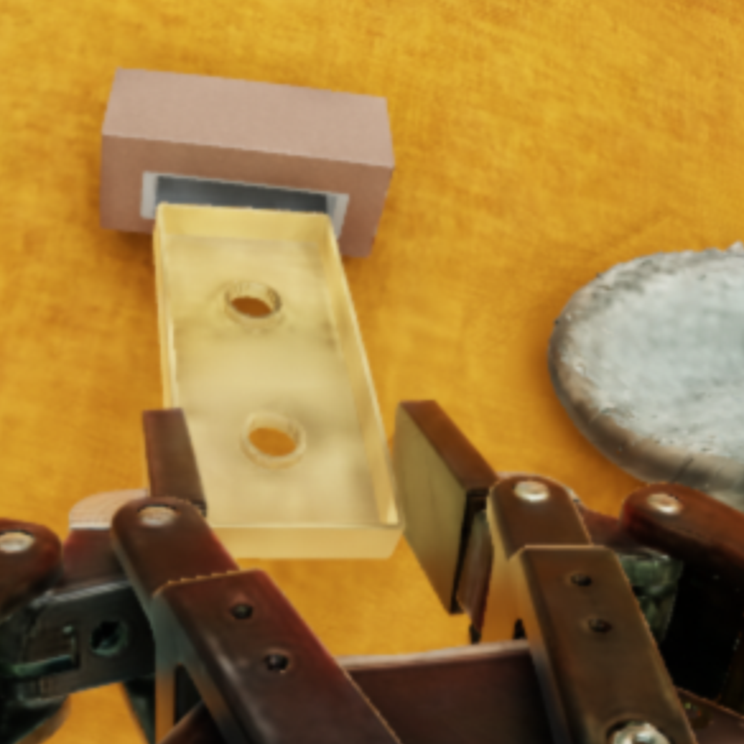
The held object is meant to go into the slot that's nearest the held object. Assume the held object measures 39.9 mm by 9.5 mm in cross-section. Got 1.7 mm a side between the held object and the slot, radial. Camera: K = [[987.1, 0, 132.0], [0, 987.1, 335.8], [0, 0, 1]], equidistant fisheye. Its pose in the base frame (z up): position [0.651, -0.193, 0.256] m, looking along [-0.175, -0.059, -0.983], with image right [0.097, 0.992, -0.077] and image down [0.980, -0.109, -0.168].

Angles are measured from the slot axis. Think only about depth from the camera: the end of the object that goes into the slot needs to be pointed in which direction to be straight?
Toward the camera
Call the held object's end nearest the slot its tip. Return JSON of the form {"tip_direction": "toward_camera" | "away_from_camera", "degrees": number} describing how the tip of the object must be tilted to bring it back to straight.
{"tip_direction": "toward_camera", "degrees": 4}
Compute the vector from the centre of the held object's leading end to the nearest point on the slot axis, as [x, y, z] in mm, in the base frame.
[0.9, 0.2, -1.4]
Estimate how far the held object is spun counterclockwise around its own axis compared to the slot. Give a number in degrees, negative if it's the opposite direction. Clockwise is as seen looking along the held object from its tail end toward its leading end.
-3
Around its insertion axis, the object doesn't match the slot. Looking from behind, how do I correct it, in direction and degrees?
Counter-clockwise by 3°
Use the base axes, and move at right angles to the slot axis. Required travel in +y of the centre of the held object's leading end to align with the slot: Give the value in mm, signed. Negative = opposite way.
0
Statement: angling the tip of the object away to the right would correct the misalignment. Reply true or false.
true
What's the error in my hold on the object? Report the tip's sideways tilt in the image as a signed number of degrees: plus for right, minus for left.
-8°
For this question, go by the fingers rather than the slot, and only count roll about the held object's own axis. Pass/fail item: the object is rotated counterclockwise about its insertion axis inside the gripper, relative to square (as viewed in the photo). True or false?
False
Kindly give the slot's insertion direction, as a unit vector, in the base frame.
[-0.83, 0.16, -0.53]
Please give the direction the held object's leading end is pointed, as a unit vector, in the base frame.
[-0.81, 0.02, -0.58]
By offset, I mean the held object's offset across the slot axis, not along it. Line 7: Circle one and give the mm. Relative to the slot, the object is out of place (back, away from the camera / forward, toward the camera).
Forward, toward the camera, 2 mm
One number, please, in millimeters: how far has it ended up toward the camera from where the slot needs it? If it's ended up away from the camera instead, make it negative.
+2 mm
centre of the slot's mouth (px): (243, 205)
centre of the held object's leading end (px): (241, 223)
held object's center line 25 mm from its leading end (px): (253, 296)
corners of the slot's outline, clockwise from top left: (154, 175), (338, 195), (328, 235), (151, 216)
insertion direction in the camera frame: [0.12, -0.74, 0.66]
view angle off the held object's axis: 38°
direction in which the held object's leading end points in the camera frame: [-0.02, -0.70, 0.71]
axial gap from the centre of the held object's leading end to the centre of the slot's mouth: 8 mm
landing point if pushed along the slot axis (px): (242, 200)
